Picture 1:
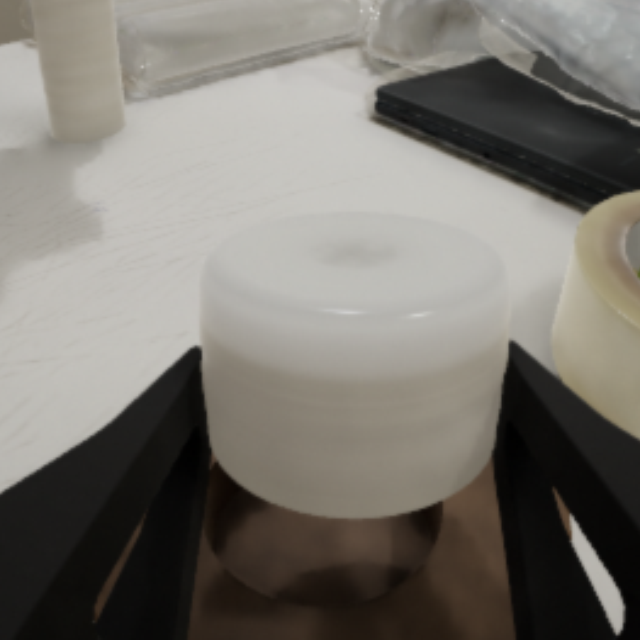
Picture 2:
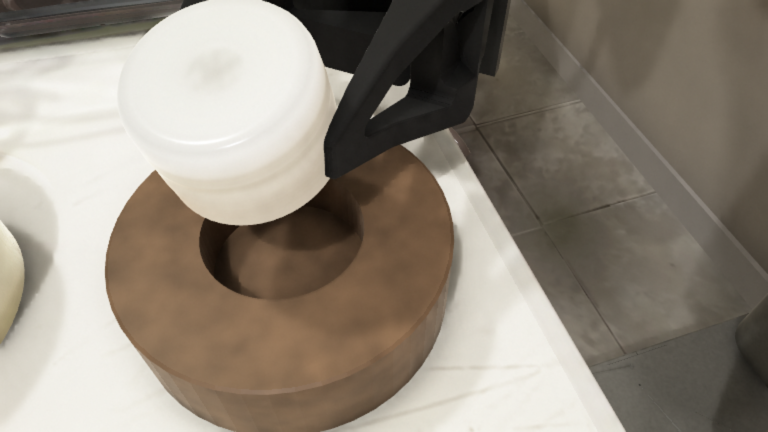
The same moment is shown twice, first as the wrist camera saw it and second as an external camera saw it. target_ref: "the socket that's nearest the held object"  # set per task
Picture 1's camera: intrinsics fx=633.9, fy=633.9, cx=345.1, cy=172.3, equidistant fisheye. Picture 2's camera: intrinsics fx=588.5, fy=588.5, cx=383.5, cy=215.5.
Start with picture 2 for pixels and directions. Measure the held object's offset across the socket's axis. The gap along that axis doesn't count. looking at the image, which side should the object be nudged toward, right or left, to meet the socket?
right
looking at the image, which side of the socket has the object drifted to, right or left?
left
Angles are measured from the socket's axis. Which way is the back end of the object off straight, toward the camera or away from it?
Toward the camera, by 11.3°.
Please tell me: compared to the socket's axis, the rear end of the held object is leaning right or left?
Left
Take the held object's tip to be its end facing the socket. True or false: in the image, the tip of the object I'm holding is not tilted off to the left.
True
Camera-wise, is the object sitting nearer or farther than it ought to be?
farther
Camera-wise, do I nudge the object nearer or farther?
nearer
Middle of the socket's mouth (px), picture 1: [321, 500]
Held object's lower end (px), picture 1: [352, 421]
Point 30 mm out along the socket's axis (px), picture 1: [319, 417]
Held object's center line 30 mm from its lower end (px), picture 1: [354, 275]
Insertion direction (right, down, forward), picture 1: [-0.02, 0.89, 0.45]
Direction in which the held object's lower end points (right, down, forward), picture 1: [-0.01, 0.98, 0.22]
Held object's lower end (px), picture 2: [254, 144]
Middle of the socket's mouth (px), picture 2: [282, 228]
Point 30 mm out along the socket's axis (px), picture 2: [268, 166]
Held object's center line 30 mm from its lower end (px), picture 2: [219, 80]
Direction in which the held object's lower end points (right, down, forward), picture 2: [0.10, 0.44, 0.89]
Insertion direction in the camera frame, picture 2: [0.01, 0.63, 0.77]
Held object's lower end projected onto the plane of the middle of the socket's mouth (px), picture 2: [272, 215]
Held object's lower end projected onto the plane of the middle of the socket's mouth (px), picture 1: [348, 514]
